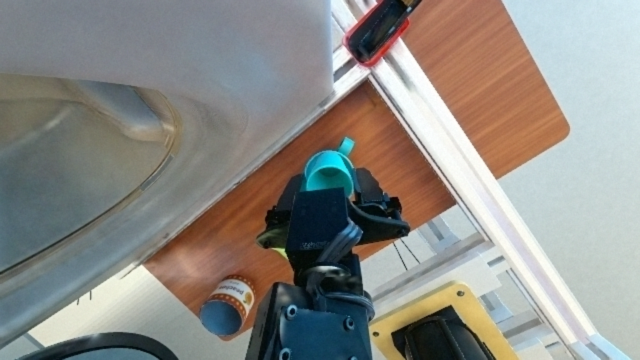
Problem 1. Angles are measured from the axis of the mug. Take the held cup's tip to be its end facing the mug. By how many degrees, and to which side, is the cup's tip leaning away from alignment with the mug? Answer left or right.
2 degrees, left

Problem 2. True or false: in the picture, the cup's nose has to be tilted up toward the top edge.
False

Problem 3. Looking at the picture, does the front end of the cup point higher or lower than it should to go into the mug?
higher

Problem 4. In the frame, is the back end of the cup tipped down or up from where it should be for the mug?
down

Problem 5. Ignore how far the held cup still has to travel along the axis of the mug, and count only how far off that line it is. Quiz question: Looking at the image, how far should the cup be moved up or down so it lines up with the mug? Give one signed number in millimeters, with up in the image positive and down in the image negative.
-14.4 mm
